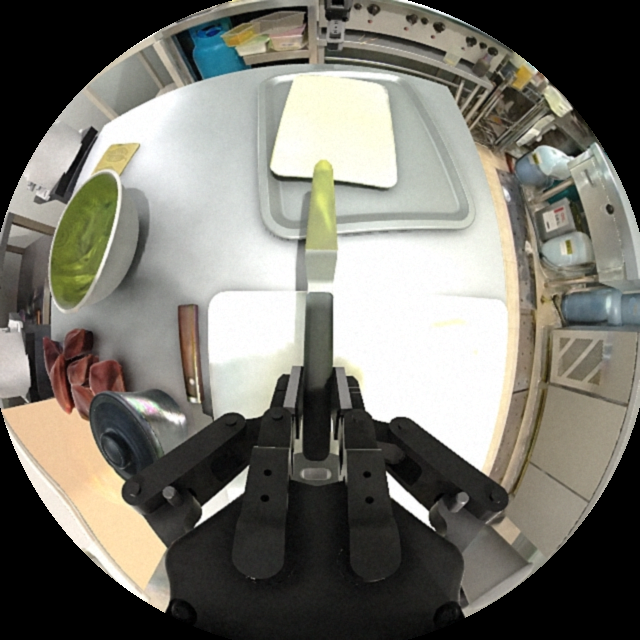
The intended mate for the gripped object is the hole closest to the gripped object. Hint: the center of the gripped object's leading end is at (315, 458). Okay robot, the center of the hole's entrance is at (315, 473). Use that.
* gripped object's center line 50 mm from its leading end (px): (317, 386)
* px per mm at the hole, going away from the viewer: 0.9
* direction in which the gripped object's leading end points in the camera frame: [-0.02, 1.00, 0.01]
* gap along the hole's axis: 16.5 mm
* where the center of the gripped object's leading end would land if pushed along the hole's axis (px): (315, 477)
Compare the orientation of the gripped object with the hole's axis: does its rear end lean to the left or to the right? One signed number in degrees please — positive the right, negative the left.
0
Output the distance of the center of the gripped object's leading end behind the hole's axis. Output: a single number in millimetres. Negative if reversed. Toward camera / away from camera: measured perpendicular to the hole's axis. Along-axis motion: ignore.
-4.2
